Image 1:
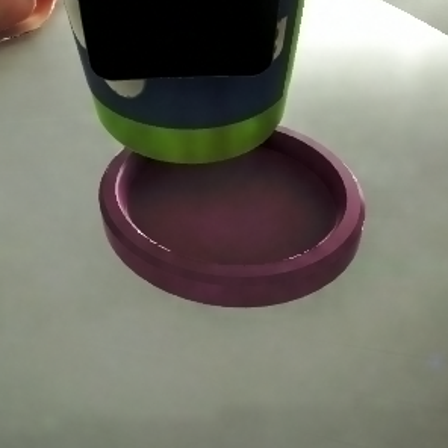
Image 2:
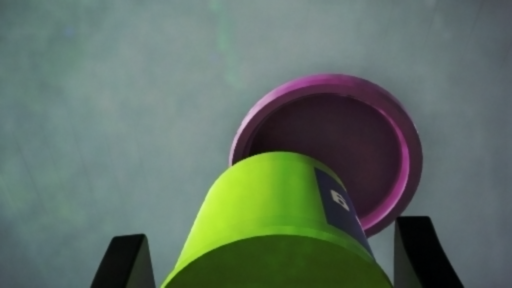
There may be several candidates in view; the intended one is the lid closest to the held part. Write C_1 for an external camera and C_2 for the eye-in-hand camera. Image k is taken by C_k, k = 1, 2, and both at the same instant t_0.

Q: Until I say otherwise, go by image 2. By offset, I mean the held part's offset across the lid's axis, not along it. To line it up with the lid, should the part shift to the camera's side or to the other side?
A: the camera's side

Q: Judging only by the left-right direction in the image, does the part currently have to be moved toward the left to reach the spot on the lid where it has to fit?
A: No

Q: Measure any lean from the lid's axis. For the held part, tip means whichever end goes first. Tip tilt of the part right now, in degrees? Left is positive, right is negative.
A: +6°
